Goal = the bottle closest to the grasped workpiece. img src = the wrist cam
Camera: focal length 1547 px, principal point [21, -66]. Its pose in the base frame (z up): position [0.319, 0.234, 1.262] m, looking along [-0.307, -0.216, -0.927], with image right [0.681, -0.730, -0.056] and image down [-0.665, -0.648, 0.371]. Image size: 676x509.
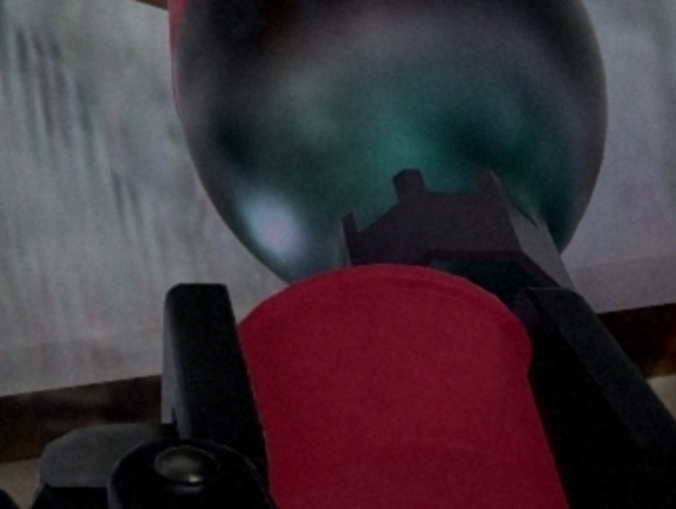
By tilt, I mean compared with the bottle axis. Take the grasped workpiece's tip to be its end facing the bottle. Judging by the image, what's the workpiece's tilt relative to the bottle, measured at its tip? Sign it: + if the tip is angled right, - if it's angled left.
2°
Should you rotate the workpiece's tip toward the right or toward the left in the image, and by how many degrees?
Toward the left, 2°
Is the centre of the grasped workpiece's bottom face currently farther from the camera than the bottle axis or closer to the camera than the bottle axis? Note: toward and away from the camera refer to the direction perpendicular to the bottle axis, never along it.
closer
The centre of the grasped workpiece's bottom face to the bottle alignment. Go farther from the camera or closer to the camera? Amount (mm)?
farther, 8.8 mm
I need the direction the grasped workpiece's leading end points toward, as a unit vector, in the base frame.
[0.10, 0.12, -0.99]
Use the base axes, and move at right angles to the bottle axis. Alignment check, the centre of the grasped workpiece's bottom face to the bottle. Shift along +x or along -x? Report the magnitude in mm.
+x, 5.3 mm
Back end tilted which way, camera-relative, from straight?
Away from the camera.
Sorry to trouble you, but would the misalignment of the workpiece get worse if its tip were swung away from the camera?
No
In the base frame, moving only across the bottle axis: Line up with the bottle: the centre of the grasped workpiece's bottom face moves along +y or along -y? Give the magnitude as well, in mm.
-y, 12.8 mm
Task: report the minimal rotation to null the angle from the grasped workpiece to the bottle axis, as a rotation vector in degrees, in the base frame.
[-7, 6, 0]
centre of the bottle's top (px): [466, 342]
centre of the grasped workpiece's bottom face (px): [372, 380]
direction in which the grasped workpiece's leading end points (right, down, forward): [0.04, -0.51, 0.86]
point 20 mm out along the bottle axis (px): [508, 465]
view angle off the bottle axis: 38°
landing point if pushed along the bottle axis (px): [353, 302]
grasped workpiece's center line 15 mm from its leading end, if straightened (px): [396, 482]
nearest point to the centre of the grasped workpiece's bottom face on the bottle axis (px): [494, 424]
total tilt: 9°
